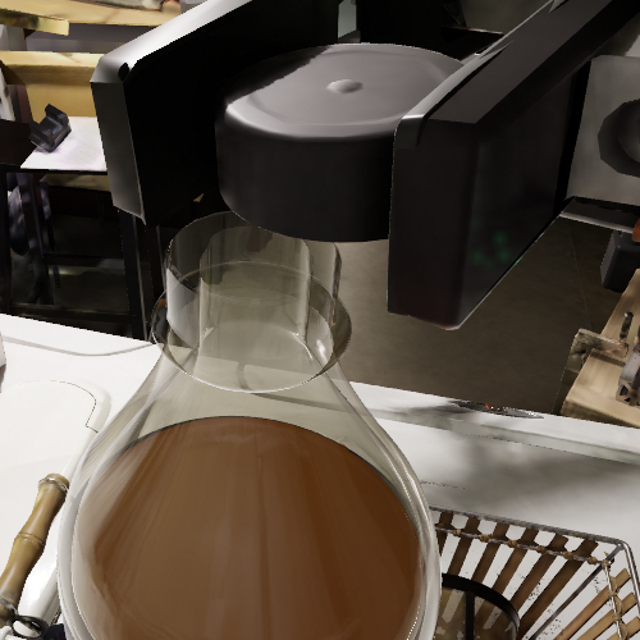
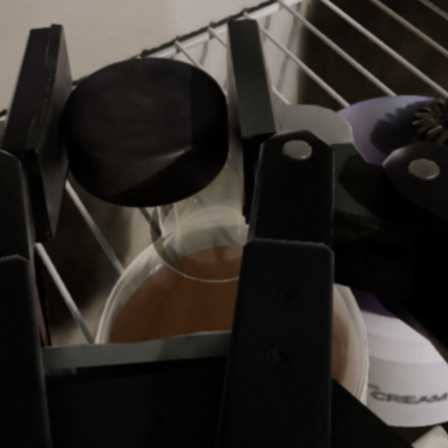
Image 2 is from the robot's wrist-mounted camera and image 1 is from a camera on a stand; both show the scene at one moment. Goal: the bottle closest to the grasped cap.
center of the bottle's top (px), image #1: (251, 249)
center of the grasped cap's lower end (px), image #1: (343, 176)
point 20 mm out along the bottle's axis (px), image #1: (254, 114)
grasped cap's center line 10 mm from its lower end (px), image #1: (344, 98)
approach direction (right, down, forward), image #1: [0.06, 0.83, 0.56]
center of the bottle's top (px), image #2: (214, 182)
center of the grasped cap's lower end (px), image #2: (149, 149)
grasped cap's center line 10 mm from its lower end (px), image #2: (145, 109)
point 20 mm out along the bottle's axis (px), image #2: (208, 112)
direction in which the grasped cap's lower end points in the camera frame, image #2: [-0.03, 0.81, 0.59]
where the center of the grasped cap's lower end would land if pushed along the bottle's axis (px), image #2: (157, 197)
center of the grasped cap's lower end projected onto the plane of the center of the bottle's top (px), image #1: (334, 271)

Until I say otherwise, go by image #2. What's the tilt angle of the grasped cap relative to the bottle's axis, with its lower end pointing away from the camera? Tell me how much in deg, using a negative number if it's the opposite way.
-3.1

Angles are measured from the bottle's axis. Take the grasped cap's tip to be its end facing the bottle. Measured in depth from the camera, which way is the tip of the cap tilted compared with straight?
Toward the camera

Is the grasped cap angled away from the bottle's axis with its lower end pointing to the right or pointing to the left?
left

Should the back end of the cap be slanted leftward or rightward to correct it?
It should be slanted leftward.

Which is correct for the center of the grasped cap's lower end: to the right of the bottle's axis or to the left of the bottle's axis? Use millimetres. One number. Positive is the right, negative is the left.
-11.9

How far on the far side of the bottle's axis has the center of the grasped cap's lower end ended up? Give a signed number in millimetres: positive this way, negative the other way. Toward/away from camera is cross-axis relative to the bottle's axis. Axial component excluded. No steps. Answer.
-1.6

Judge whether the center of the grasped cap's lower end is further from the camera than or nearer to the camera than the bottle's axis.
nearer
